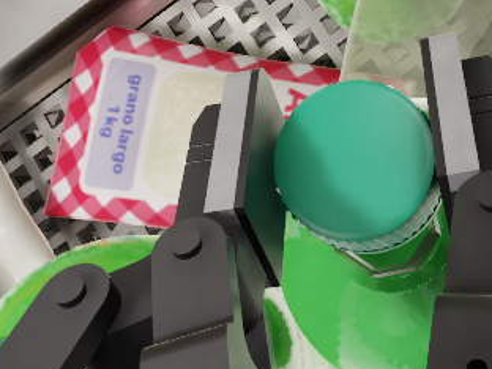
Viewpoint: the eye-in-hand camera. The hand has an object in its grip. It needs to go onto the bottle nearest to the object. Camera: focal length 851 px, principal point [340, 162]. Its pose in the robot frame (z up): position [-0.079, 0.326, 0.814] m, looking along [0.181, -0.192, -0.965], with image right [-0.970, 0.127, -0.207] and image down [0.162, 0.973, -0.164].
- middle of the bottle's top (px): [380, 220]
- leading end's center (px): [367, 174]
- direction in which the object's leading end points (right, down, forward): [0.20, 0.20, 0.96]

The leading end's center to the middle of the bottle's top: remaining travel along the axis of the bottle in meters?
Can't tell exactly when looking along the axis: roughly 0.0230 to 0.0440 m. A look from the side would help.
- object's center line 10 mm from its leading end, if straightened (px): [358, 166]
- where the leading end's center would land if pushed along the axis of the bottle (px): [391, 194]

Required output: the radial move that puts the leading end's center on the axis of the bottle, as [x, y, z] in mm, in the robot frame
[3.3, 5.6, 0.0]

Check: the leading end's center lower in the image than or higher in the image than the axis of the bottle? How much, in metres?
0.0060 m higher

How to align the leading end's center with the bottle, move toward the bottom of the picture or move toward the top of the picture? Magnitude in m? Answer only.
0.0060 m down

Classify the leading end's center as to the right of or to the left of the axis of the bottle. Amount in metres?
0.0026 m right

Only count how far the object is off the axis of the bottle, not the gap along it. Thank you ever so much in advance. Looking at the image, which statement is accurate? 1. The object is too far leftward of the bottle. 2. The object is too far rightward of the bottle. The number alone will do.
2

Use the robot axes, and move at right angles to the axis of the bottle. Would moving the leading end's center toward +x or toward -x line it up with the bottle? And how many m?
0.0033 m +x
